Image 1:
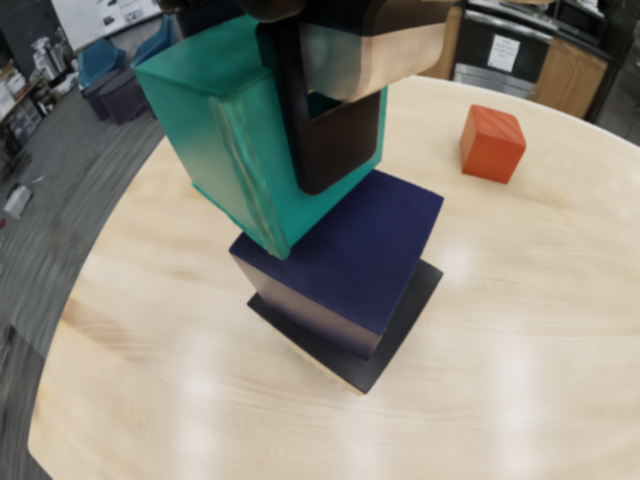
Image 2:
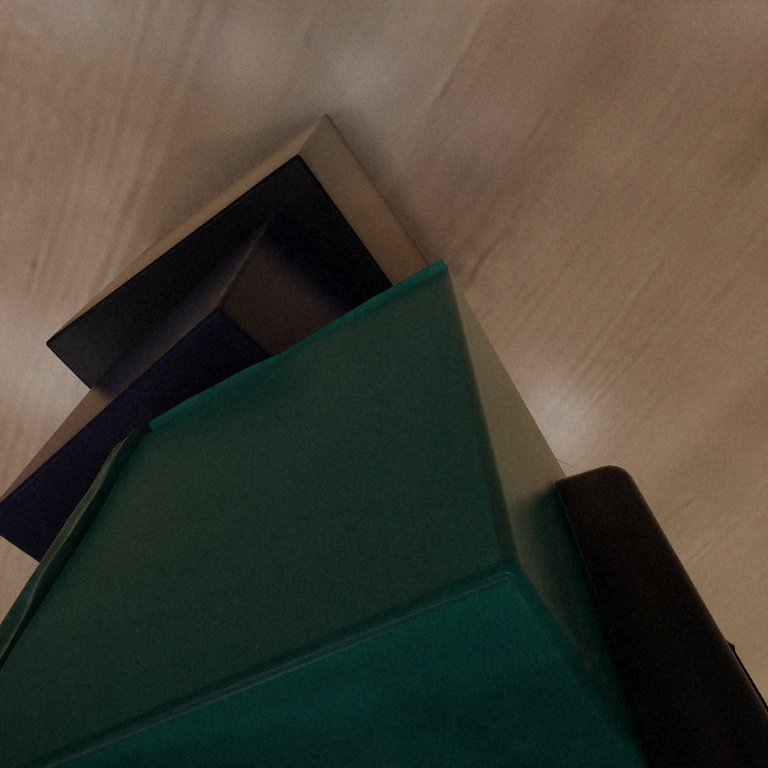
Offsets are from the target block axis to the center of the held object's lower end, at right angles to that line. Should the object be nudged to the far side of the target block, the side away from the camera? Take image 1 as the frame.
No
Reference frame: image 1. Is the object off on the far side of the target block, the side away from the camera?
Yes
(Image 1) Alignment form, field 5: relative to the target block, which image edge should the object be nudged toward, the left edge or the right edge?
Right edge
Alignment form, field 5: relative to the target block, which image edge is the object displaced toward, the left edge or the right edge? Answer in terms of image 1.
Left edge
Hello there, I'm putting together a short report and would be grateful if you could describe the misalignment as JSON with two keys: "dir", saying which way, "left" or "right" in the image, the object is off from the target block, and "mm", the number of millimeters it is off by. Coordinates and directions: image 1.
{"dir": "left", "mm": 15.4}
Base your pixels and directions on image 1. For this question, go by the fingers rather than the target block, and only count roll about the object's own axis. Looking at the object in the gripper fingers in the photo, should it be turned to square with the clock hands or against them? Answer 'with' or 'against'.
with
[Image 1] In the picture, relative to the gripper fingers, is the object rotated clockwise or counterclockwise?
It's rotated counterclockwise.
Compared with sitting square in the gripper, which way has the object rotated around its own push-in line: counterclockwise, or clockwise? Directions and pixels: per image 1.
It has rotated counterclockwise, by 10 degrees.
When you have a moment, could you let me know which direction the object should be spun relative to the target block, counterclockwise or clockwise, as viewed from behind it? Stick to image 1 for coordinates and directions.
Counterclockwise
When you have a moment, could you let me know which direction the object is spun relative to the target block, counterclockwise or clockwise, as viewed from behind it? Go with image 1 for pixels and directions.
Clockwise
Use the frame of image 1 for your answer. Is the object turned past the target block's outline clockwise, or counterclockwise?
clockwise
